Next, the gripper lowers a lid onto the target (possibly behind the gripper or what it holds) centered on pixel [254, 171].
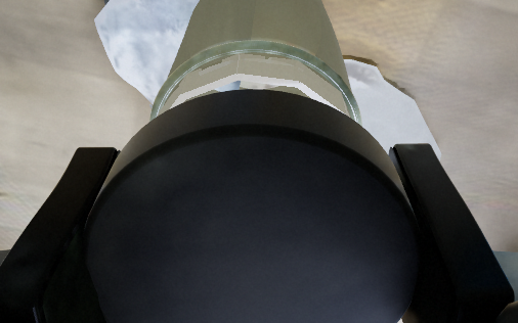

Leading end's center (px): (254, 225)
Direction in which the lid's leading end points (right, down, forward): [0.00, -0.49, 0.87]
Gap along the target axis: 20.0 mm
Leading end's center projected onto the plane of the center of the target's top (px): (257, 158)

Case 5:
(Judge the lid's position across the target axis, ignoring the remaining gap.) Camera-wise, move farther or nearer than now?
Farther

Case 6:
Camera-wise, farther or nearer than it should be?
Nearer

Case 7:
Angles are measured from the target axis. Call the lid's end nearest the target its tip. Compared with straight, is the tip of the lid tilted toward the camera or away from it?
The tip is tilted 6° away from the camera.

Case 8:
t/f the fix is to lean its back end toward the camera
false
